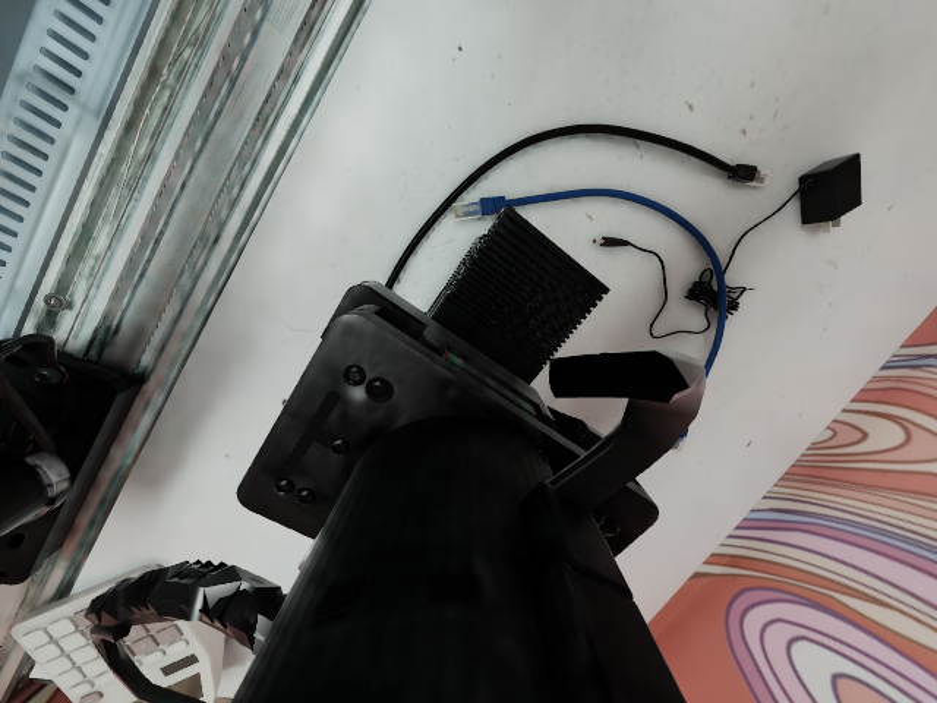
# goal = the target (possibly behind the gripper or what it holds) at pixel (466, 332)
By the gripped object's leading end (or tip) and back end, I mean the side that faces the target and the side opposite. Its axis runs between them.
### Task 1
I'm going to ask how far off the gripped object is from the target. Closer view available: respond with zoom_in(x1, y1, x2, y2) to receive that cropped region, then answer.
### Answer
zoom_in(270, 90, 630, 450)
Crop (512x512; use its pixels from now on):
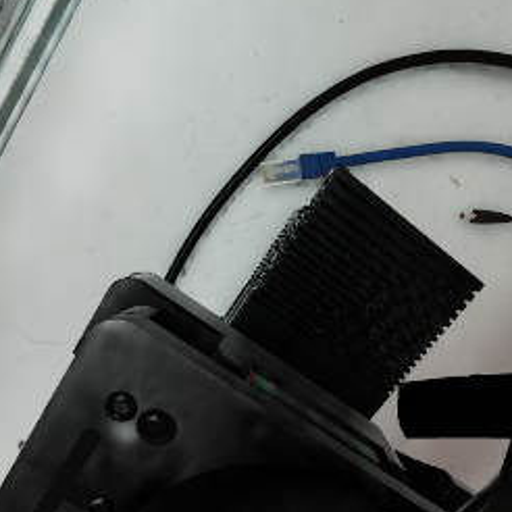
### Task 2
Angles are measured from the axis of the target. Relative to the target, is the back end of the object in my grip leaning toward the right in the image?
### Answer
No
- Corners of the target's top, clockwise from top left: (305, 202), (395, 277), (258, 466), (163, 414)
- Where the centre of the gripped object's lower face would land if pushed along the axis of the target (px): (270, 341)
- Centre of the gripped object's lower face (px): (290, 366)
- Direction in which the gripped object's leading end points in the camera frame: [-0.02, -0.31, 0.95]
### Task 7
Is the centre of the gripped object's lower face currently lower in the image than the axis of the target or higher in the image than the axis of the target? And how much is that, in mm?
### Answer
3 mm higher
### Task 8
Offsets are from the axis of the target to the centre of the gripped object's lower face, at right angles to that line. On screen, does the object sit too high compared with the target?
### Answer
Yes
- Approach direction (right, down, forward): [-0.19, -0.27, 0.94]
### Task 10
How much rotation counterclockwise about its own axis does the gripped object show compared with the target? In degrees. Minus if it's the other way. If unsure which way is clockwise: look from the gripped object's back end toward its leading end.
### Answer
0
